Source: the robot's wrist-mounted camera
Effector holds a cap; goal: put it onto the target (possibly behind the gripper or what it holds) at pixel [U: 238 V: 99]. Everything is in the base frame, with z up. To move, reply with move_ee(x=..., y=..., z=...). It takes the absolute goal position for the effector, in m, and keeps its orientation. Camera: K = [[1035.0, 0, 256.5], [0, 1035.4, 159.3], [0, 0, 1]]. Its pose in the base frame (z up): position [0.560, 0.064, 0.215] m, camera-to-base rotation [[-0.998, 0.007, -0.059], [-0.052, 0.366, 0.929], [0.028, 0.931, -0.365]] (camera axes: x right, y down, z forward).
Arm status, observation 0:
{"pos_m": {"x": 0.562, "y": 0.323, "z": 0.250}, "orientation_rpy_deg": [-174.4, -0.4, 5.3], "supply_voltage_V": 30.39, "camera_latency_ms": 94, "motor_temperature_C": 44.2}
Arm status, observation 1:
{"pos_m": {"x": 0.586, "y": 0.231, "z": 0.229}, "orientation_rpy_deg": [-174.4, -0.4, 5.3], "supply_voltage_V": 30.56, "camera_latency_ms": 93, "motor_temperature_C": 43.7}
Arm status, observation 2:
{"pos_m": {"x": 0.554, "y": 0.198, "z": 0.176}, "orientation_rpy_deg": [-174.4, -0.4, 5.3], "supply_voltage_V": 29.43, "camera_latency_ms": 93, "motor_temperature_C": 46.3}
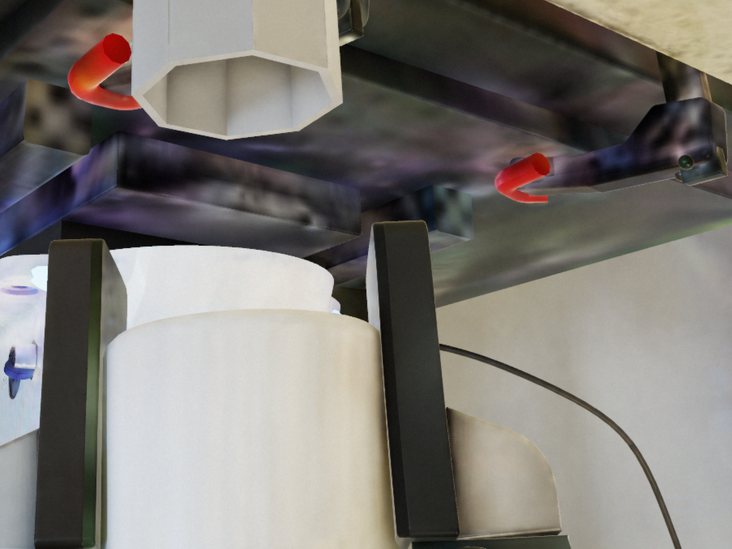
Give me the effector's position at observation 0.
{"x": 0.562, "y": 0.323, "z": 0.250}

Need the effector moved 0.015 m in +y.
move_ee(x=0.554, y=0.213, z=0.176)
